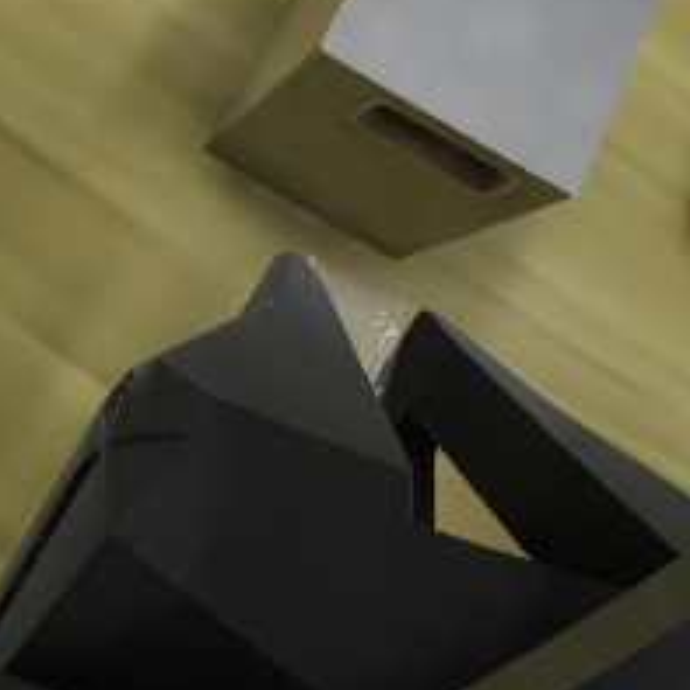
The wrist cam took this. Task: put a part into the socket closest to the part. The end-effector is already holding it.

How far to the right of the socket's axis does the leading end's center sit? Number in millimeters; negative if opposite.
-2.2
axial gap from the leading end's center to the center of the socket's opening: 21.0 mm
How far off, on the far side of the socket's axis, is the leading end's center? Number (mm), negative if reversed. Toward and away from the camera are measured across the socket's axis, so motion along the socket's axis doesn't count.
-1.8
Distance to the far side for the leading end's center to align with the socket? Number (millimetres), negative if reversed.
1.8
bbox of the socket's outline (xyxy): [352, 101, 518, 195]
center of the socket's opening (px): [434, 150]
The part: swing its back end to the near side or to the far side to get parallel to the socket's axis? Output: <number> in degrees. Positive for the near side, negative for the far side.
-2
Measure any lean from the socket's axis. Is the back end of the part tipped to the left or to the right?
right
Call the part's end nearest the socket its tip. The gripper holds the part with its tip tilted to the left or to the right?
The tip is tilted to the left.
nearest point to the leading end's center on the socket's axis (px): [363, 292]
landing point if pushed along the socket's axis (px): [420, 138]
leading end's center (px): [349, 282]
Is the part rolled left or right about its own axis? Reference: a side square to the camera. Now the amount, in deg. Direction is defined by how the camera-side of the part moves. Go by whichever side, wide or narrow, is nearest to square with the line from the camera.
23 deg right
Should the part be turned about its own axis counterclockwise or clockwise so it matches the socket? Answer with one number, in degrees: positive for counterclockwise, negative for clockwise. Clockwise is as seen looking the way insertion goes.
8
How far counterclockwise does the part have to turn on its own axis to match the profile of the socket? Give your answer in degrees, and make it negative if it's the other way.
8
